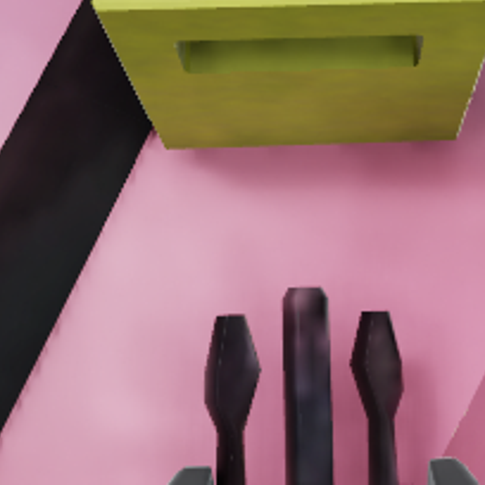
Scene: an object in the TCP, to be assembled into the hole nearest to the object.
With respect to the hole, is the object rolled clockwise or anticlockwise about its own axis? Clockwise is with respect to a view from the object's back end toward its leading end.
Clockwise
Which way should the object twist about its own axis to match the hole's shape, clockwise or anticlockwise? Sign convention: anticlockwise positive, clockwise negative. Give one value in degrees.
27
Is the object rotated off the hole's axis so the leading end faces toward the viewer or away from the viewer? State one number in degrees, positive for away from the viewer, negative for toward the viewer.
-7
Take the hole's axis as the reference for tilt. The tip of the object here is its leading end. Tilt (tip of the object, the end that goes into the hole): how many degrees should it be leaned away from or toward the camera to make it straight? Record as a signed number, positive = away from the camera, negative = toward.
7°
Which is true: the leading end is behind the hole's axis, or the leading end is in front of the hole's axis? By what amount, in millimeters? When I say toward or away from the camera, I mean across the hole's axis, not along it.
7.7 mm behind
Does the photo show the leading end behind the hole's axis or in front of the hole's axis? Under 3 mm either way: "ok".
Behind
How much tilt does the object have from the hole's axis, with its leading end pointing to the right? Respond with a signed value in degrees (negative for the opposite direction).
0
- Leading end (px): (305, 287)
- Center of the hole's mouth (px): (301, 54)
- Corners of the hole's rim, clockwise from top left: (173, 41), (424, 34), (418, 66), (185, 73)
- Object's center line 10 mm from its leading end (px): (307, 387)
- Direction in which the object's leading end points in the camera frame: [-0.04, -0.98, 0.22]
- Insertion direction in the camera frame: [-0.05, -0.94, 0.34]
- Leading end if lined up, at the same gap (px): (306, 273)
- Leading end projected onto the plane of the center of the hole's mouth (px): (300, 81)
